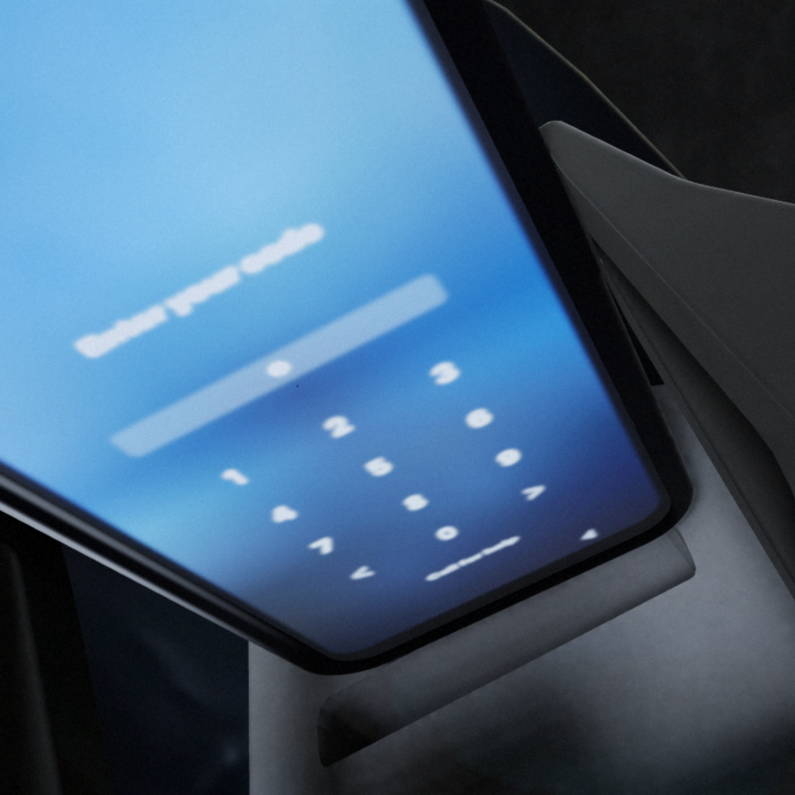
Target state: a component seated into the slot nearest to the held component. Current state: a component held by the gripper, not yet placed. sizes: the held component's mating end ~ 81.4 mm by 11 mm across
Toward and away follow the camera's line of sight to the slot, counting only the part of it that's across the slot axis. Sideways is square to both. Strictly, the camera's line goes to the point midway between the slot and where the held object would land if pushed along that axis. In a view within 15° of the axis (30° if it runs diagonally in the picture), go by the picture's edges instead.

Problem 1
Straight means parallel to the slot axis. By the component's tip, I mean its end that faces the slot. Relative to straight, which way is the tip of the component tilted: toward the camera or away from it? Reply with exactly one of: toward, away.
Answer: away
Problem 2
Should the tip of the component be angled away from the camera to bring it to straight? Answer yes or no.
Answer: no
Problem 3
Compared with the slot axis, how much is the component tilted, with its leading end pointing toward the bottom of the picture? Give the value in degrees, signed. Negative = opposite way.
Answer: 0
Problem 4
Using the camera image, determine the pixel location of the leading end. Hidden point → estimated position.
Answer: [508, 583]
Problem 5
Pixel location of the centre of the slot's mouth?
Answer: [493, 643]
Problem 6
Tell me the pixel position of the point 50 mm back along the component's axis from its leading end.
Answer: [403, 477]
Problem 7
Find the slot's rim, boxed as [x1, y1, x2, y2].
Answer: [315, 513, 700, 770]
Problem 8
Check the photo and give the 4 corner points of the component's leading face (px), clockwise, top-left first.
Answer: [356, 629], [652, 490], [674, 534], [366, 675]
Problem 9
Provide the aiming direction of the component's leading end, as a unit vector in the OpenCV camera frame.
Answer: [0.37, 0.52, 0.77]
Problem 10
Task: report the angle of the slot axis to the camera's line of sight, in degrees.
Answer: 40 deg
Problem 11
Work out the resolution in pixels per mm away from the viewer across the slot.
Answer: 4.0
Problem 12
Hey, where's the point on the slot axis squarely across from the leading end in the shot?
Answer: [479, 631]
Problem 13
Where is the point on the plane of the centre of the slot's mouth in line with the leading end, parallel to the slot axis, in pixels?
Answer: [522, 596]
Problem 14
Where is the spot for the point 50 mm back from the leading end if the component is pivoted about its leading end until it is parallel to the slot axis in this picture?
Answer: [363, 441]
